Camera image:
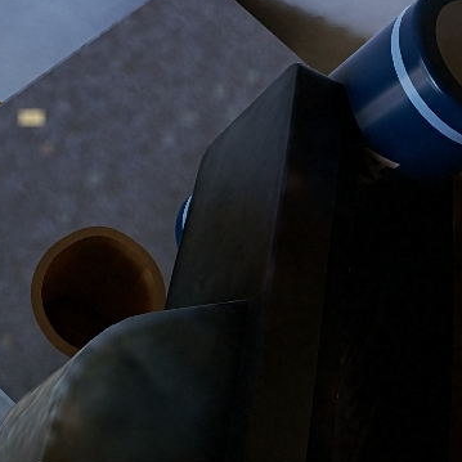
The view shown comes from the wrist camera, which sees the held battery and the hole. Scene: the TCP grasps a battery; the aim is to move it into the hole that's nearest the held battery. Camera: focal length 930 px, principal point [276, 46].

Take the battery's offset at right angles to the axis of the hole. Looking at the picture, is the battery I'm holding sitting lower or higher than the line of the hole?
lower
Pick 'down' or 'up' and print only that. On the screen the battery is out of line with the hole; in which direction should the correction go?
up
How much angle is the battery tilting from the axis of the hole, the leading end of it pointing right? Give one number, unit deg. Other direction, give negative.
-8
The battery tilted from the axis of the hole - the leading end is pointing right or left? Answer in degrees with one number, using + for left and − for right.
8
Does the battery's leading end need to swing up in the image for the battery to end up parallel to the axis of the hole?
No
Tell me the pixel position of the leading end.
[223, 241]
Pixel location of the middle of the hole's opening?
[100, 292]
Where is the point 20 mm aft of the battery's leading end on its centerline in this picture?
[309, 176]
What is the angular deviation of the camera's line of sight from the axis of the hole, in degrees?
24
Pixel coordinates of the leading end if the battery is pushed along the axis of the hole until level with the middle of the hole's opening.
[153, 330]
